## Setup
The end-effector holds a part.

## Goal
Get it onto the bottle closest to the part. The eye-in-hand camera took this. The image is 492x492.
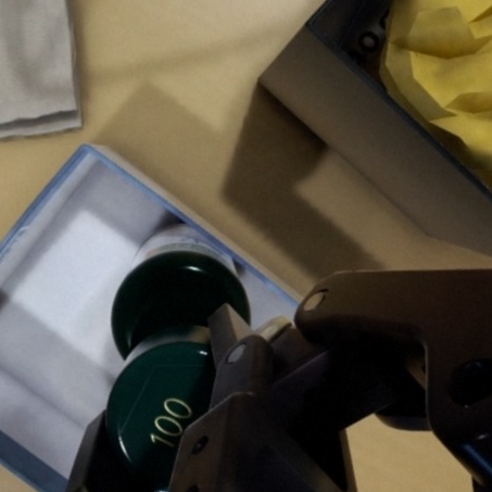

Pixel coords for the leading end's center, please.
(187, 393)
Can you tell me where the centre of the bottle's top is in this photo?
(180, 346)
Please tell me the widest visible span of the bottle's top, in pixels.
100 px
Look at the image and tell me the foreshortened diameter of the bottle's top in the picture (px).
97 px
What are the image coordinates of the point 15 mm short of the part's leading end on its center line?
(184, 418)
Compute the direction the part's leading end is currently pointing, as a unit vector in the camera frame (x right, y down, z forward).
[0.02, -0.04, 1.00]
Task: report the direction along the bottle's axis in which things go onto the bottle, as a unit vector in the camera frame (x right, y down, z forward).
[-0.03, -0.07, 1.00]
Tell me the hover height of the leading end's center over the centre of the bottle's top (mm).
16.3 mm
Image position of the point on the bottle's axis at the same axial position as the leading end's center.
(179, 367)
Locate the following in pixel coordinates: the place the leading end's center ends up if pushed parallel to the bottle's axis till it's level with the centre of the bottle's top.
(187, 370)
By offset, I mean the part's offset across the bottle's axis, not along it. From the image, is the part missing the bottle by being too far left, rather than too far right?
No
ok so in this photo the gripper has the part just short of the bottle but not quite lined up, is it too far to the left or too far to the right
too far to the right
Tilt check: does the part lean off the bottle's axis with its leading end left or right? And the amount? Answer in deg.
right, 3°
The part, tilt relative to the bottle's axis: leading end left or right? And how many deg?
right, 3°
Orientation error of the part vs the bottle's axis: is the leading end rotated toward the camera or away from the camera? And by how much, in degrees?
away, 2°
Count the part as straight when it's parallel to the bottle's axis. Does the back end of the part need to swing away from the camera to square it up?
Yes
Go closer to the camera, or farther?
Closer.
